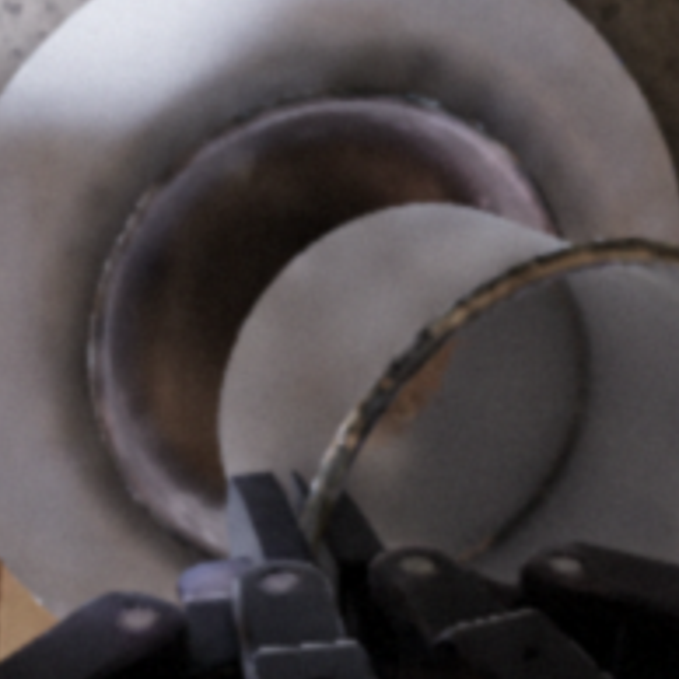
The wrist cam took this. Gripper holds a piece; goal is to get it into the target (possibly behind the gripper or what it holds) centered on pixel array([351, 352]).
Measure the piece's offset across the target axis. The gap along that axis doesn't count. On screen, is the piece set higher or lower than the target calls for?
lower
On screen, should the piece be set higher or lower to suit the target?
higher
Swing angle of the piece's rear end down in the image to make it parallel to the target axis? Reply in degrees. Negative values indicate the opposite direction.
0
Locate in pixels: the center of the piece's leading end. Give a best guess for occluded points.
(413, 404)
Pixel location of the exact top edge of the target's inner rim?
(361, 96)
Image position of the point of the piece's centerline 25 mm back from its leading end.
(458, 441)
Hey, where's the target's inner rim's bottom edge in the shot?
(333, 578)
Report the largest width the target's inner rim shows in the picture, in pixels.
496
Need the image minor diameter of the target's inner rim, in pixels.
452
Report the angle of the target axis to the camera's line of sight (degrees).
24
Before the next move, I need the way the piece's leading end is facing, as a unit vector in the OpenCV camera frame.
[-0.07, -0.18, 0.98]
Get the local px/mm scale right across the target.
3.7
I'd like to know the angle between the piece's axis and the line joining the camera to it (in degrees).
29
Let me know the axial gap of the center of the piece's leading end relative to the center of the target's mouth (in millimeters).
32
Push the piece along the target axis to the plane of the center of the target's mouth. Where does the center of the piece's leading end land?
(369, 365)
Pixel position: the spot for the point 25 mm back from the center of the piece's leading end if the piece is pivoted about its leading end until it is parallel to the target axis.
(456, 441)
